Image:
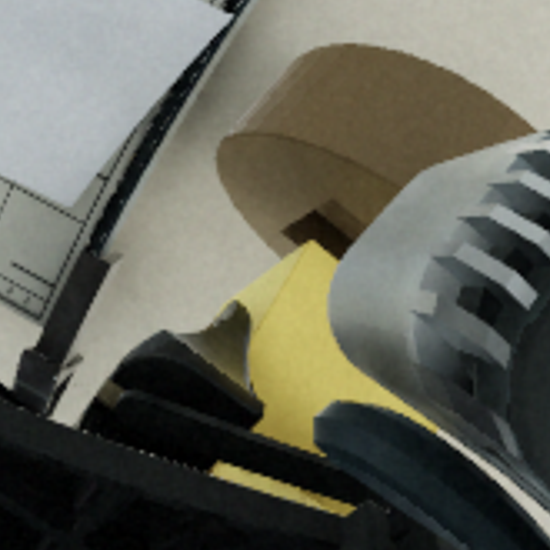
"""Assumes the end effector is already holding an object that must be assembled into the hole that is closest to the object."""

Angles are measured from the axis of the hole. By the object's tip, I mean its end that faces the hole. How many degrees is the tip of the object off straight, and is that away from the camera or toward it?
20°, away from the camera

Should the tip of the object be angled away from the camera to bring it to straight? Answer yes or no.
no

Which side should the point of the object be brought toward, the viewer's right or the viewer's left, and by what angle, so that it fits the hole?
The viewer's right, 8°

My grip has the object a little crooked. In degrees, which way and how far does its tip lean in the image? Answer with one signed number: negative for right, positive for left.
8°

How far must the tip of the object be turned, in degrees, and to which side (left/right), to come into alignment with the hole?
8 degrees, right

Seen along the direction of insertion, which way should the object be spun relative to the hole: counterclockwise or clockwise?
It should be spun counterclockwise.

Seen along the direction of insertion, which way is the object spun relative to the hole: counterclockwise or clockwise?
It's spun clockwise.
